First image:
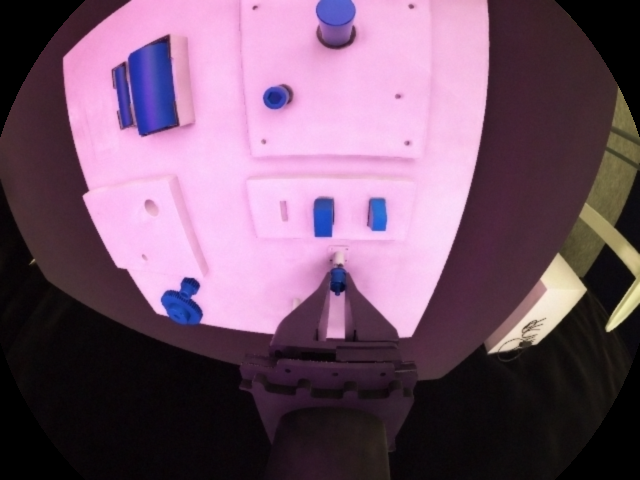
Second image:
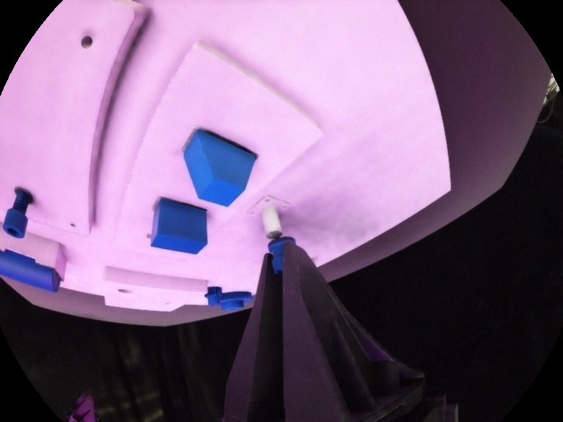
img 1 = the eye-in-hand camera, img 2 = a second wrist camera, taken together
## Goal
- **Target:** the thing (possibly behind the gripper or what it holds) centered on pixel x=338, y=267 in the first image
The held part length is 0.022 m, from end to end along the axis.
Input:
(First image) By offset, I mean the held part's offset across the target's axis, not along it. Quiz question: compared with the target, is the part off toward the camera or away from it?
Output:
Away from it

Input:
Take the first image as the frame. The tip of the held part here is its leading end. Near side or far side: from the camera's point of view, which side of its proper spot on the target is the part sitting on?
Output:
Far side
